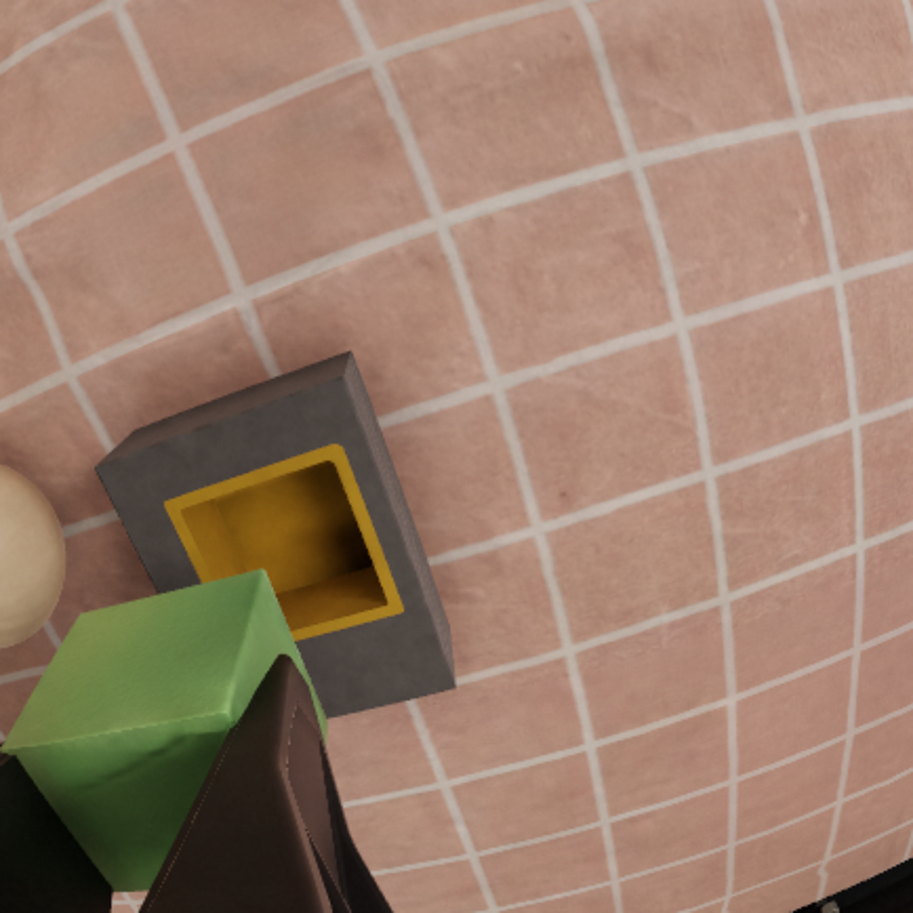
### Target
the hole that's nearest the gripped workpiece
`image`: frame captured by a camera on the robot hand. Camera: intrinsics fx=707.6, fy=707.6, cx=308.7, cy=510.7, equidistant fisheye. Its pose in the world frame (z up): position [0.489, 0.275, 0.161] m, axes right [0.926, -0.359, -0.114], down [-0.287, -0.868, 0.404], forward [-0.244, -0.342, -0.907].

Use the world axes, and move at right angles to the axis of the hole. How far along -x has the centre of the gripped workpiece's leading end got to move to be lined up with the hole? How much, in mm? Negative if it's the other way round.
-9
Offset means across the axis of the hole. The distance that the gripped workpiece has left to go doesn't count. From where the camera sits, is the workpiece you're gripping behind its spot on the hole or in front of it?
Behind
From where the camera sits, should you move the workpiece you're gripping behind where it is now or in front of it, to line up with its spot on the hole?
In front
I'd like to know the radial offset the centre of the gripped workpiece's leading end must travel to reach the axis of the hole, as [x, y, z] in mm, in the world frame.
[8.7, -0.4, 0.0]
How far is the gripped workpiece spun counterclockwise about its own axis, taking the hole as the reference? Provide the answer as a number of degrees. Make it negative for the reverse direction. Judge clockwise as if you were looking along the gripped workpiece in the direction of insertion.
-3.6
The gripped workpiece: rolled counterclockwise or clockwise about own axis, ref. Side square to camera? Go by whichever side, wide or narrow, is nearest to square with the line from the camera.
Counterclockwise
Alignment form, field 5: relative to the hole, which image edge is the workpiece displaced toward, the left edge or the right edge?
Left edge
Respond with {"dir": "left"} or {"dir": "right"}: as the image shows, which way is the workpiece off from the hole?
{"dir": "left"}
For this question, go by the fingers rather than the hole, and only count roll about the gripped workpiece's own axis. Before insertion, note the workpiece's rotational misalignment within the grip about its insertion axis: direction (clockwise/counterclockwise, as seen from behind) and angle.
Counterclockwise, 1.8°
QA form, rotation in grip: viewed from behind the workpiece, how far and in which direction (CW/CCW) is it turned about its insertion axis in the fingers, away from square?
1.8° CCW
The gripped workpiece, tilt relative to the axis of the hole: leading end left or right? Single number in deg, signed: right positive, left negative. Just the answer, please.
-4.6
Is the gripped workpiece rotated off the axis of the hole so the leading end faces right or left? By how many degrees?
Left, 4.6°
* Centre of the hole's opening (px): (285, 558)
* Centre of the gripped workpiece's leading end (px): (206, 671)
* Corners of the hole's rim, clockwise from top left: (178, 509), (332, 458), (389, 605), (244, 643)
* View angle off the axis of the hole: 29.0°
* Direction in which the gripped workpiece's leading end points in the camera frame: [0.04, -0.45, 0.89]
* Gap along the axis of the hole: 38 mm
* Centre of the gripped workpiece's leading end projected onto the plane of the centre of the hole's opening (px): (247, 567)
